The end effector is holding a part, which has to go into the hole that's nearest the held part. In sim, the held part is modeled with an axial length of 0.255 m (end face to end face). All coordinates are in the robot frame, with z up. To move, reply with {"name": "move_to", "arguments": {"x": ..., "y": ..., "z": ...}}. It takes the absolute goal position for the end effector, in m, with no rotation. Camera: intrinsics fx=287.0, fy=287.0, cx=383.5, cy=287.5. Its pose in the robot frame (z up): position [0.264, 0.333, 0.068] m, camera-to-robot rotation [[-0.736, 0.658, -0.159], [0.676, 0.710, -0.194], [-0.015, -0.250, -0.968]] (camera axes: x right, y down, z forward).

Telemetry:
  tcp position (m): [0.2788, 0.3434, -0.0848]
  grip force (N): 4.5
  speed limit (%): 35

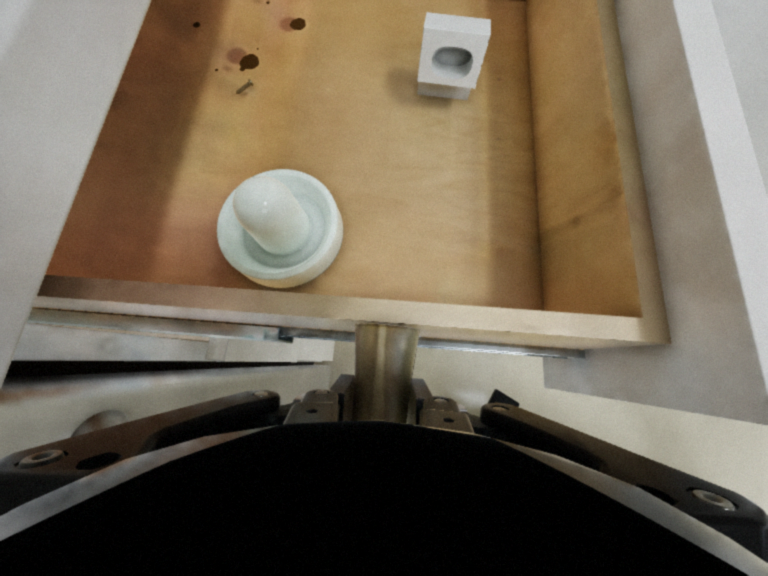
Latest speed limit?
35%
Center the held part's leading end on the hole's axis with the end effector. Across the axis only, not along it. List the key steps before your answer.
Now at [0.2788, 0.3434, -0.0848]
Move by [-0.0124, 0.0106, 0.0143]
x: 0.2788 - 0.0124 = 0.2664
y: 0.3434 + 0.0106 = 0.3540
z: -0.0848 + 0.0143 = -0.0705
Final answer: {"name": "move_to", "arguments": {"x": 0.2664, "y": 0.3540, "z": -0.0705}}
